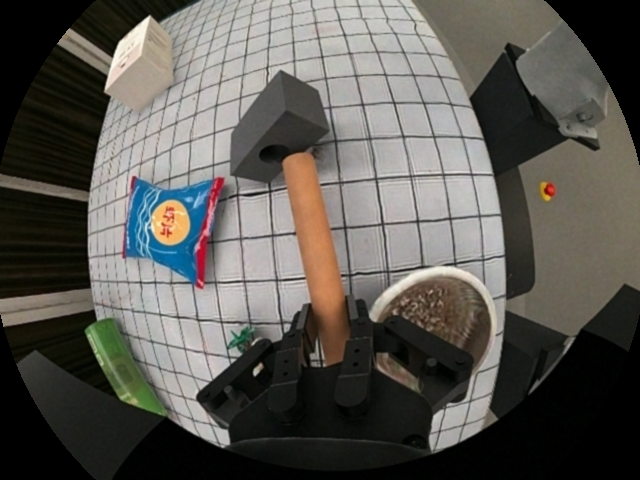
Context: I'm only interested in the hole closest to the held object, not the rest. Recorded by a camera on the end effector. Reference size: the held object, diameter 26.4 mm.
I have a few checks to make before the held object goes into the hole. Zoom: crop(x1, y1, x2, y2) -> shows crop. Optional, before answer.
crop(220, 110, 400, 290)
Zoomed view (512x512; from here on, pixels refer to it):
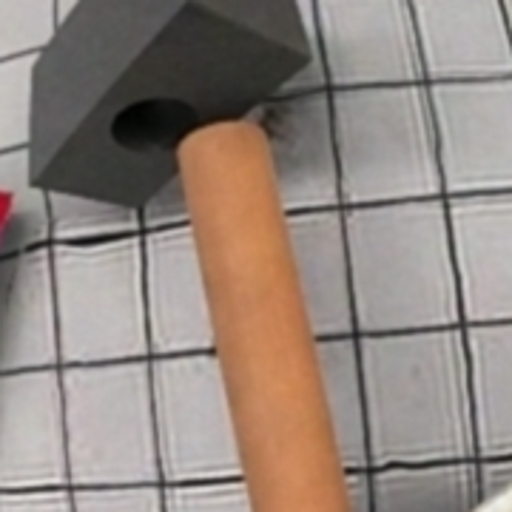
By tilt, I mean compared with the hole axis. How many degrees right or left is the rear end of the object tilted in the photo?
3° right.
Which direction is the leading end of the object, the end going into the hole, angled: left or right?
left
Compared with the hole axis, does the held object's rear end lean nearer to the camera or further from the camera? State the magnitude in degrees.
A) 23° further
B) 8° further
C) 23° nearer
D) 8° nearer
B
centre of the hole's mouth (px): (155, 126)
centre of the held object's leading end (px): (221, 142)
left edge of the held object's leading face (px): (176, 151)
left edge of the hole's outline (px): (111, 134)
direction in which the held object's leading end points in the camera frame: [-0.22, -0.97, 0.10]
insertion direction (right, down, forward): [-0.18, -0.95, 0.25]
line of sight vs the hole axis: 52°
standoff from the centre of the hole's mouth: 9.9 mm
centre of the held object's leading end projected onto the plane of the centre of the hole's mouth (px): (217, 116)
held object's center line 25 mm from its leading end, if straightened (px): (233, 215)
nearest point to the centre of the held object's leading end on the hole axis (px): (158, 153)
